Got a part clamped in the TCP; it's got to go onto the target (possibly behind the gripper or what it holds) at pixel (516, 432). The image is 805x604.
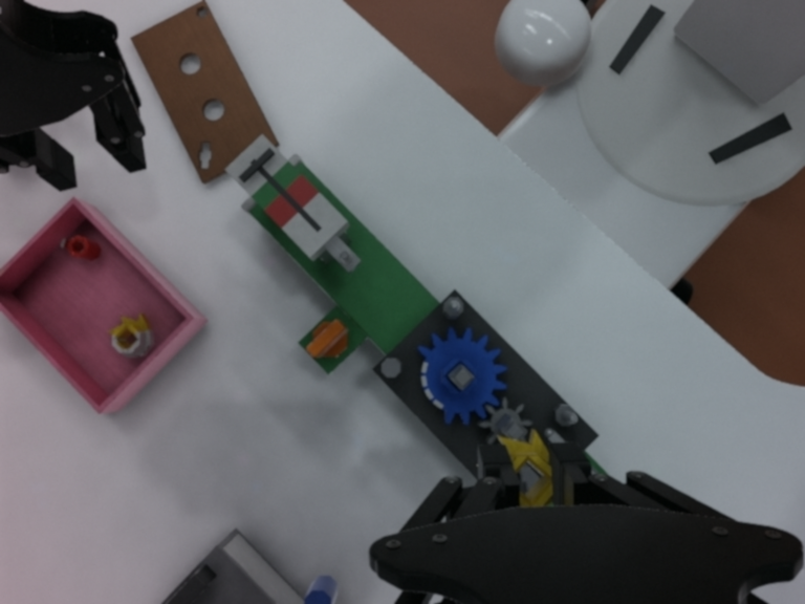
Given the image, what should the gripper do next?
Swing the part's back end 4 degrees toward the bottom of the picture, pivoting on its leading end. Shift the part 7.0 mm to the right and 6.8 mm toward the top of the picture. Then push it straight on.
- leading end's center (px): (523, 475)
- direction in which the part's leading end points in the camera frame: [0.04, 0.15, 0.99]
